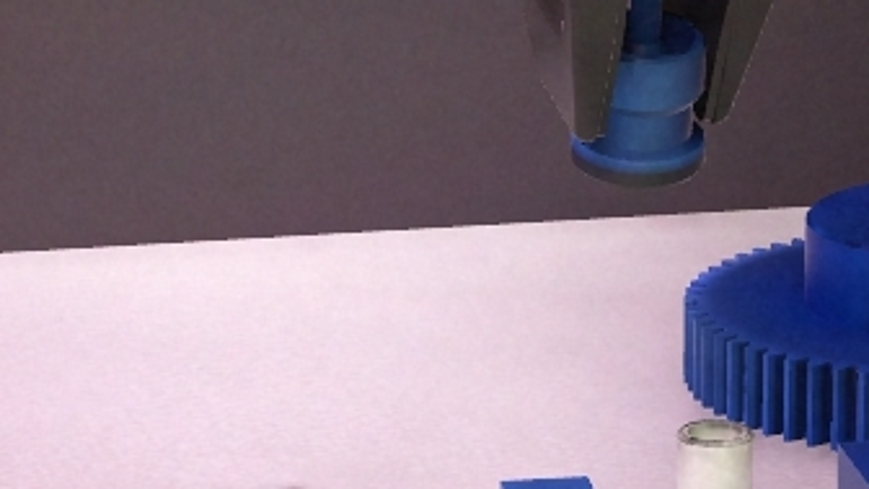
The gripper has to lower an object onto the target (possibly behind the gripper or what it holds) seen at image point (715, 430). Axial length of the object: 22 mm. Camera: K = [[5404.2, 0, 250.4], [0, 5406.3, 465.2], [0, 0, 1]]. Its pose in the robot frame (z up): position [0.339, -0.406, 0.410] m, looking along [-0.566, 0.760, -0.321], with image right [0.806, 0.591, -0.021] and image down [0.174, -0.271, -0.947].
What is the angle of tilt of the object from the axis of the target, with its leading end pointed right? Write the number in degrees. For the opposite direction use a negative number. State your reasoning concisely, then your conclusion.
Leading end at (637, 160)
10 mm back along its center line: (642, 75)
If it were straight, that would be at (637, 69)
The difference has a component of 4.9 px right
At about 9.48 px/mm, that's 4.9 / 9.48 = 0.5 mm
Its rear end leans asin(0.5 / 10) = 3° that way, so its leading end points left
So: -3

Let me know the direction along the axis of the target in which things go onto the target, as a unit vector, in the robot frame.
[0.00, 0.00, -1.00]

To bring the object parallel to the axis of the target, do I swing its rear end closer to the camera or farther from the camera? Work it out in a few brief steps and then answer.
If it were straight, the object would be seen about 74° from end-on
It's seen about 63° from end-on
Its rear end leans 74 - 63 = 11° closer to the camera, so its leading end points farther from the camera
So: Farther

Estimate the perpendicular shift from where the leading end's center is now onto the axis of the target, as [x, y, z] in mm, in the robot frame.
[6.0, 6.5, 0.0]

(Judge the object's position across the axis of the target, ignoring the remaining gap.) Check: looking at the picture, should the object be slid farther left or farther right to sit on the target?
Farther right

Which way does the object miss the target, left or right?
left

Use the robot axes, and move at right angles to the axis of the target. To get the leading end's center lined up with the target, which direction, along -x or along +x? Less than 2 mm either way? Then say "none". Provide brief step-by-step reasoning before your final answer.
Move right ≈ 8.5 mm, along [0.85, 0.53, 0.00]
Move farther from the camera ≈ 2.4 mm, along [-0.53, 0.85, 0.00]
x: 8.5 × 0.85 + 2.4 × -0.53 = 6.0 mm
So: +x

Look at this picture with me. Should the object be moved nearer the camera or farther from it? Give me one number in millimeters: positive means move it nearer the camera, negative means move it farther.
-2.4 mm

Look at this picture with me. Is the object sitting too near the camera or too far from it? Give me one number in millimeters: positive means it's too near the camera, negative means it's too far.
+2.4 mm

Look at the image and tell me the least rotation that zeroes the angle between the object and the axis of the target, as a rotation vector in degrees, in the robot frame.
[-8, -8, 0]

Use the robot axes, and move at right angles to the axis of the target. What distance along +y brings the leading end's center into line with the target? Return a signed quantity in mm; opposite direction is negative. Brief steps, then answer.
Move right ≈ 8.5 mm, along [0.85, 0.53, 0.00]
Move farther from the camera ≈ 2.4 mm, along [-0.53, 0.85, 0.00]
y: 8.5 × 0.53 + 2.4 × 0.85 = 6.5 mm
So: 6.5
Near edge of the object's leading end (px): (636, 190)
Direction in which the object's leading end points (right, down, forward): [-0.02, 0.87, 0.50]
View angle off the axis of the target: 72 degrees
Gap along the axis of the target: 31.1 mm
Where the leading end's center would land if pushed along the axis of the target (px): (636, 437)
